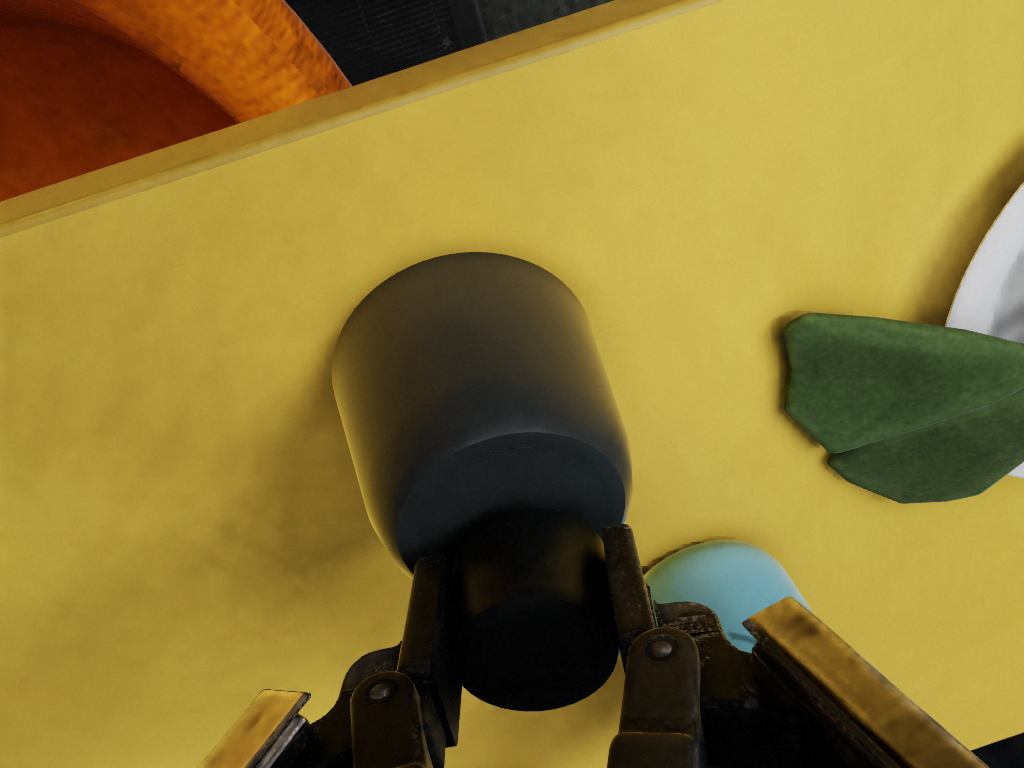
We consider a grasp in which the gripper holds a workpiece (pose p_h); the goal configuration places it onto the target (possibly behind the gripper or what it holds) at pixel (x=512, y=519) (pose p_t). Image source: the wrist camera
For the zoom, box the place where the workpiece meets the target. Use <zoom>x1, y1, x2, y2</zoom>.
<zoom>330, 338, 760, 768</zoom>
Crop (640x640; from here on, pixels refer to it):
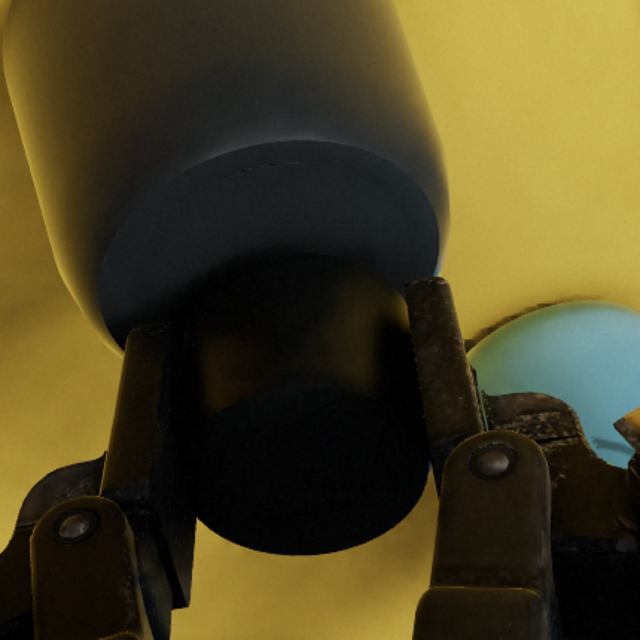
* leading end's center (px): (299, 341)
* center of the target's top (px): (271, 269)
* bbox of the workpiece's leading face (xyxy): [184, 252, 414, 422]
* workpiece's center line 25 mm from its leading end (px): (306, 466)
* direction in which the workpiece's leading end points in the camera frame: [-0.02, -0.51, 0.86]
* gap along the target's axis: 6.3 mm
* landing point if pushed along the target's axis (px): (291, 313)
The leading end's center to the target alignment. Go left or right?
left
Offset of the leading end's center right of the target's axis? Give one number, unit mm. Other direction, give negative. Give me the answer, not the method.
1.1
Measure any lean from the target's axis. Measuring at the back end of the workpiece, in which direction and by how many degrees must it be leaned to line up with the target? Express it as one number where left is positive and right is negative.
-9°
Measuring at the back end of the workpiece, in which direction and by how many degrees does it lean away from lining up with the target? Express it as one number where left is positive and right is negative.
+9°
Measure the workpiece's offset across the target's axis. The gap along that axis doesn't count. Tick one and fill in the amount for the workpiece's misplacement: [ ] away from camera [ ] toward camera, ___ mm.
Away from camera, 11.2 mm
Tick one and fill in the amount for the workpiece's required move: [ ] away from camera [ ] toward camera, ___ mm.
Toward camera, 11.2 mm
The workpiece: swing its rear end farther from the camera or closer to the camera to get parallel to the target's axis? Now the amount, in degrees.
farther, 5°
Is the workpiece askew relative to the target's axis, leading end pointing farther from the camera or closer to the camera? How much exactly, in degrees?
farther, 5°
